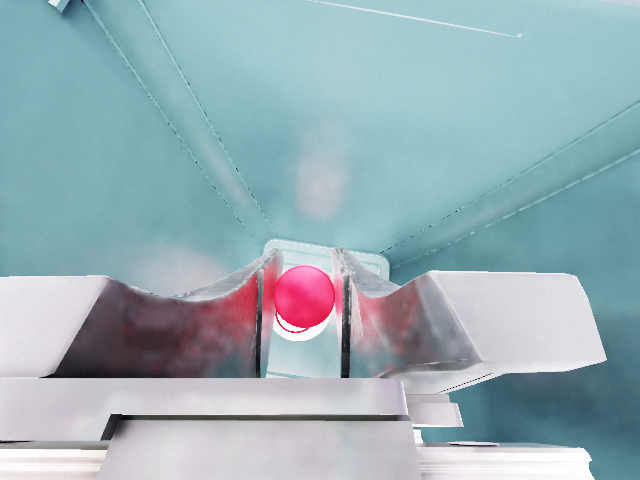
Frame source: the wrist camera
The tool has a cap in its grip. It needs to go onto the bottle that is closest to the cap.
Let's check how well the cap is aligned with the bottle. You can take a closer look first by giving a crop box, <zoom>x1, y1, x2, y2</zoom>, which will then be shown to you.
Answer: <zoom>240, 230, 360, 350</zoom>
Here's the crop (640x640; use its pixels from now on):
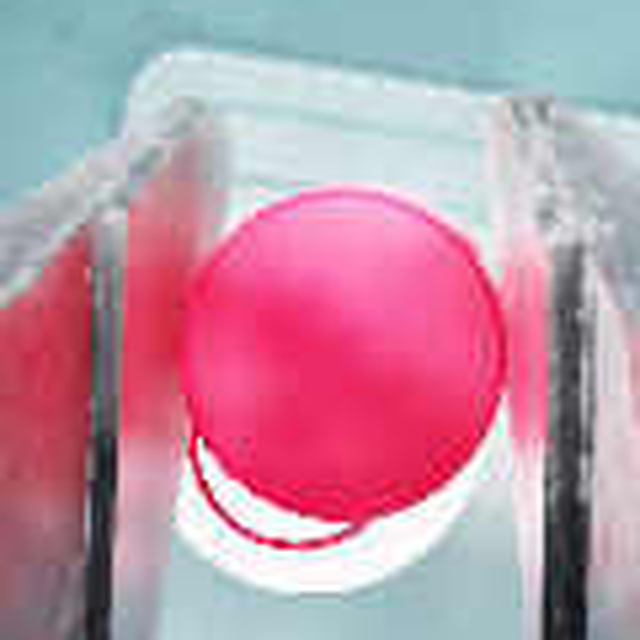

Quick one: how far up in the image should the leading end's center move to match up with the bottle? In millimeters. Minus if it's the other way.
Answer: -12.4

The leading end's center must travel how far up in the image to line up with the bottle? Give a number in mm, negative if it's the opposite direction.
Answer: -12.4

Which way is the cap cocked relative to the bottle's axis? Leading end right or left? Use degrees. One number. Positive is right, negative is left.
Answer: 5

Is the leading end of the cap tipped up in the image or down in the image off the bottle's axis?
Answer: up

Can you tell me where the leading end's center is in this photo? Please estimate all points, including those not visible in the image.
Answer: [353, 335]

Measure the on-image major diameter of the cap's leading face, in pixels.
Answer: 313

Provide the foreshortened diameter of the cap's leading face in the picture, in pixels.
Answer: 306

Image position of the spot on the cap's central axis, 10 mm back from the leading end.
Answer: [344, 350]

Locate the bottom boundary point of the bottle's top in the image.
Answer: [295, 541]

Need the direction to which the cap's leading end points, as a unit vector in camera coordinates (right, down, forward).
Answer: [0.03, 0.07, 1.00]

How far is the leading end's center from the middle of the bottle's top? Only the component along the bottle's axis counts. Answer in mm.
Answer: Can't tell exactly when looking along the axis: probably 31 to 50 mm. A look from the side would help.

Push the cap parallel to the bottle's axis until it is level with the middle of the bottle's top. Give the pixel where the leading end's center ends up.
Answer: [354, 336]

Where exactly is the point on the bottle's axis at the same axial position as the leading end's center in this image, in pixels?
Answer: [281, 462]
